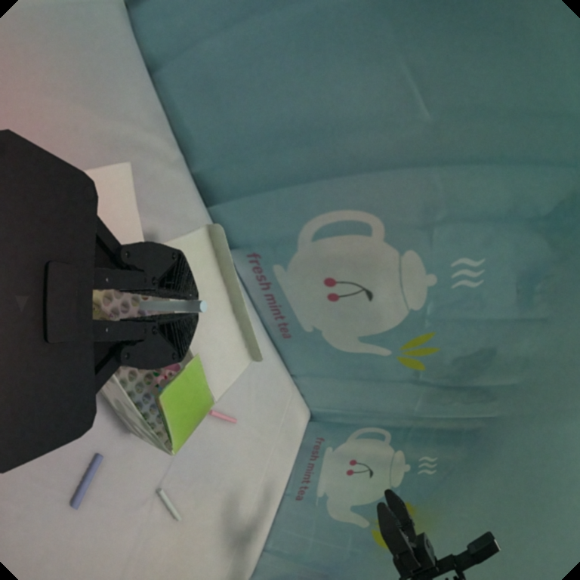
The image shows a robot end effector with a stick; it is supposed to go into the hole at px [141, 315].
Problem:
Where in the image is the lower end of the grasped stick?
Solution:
[142, 305]

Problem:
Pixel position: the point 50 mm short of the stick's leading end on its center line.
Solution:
[182, 306]

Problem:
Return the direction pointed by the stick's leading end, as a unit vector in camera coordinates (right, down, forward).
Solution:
[-0.94, 0.03, 0.34]

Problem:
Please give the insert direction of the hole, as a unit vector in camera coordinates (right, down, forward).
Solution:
[-0.90, 0.03, 0.42]

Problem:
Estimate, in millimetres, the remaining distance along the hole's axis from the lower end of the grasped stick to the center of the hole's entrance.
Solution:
2.4 mm

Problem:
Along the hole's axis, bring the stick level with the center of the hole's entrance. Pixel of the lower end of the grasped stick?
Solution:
[140, 305]

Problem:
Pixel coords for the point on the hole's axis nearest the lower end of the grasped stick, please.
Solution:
[142, 315]

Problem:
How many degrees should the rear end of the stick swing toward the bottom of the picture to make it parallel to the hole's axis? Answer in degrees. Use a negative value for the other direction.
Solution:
0

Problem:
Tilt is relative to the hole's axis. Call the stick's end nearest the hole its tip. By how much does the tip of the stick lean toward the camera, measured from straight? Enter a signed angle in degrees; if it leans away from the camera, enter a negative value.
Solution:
5°
